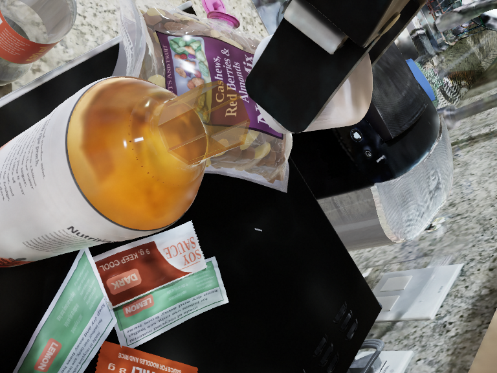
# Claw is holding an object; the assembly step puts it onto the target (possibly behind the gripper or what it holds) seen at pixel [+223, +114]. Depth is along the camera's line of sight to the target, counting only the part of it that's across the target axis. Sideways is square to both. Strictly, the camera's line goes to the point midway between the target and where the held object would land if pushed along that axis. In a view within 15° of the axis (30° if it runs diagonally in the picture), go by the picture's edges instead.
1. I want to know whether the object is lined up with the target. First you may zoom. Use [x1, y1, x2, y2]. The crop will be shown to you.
[150, 0, 360, 210]
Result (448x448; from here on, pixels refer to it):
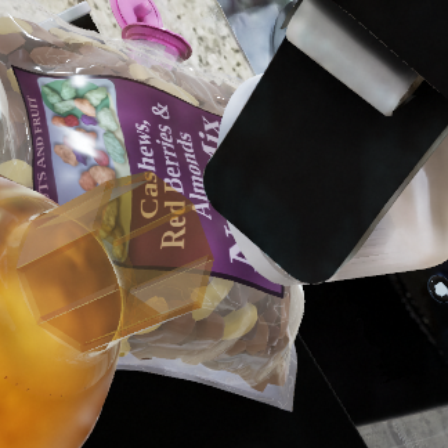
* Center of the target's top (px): (156, 245)
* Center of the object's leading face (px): (280, 180)
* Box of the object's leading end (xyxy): [216, 75, 336, 285]
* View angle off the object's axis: 56°
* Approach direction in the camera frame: [-0.68, 0.22, 0.70]
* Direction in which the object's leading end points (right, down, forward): [-0.78, 0.06, 0.62]
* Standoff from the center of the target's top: 28.8 mm
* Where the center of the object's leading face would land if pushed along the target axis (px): (152, 241)

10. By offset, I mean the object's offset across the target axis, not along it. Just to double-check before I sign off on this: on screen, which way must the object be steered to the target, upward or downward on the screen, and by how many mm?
Downward, 0.8 mm

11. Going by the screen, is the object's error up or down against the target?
The error is up on the screen.

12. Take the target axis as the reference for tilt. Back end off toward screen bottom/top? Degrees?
Toward screen bottom, 12°

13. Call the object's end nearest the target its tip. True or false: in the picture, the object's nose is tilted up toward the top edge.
True

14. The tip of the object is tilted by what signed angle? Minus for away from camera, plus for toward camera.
+3°

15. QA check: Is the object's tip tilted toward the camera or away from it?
The tip is tilted 3° toward the camera.
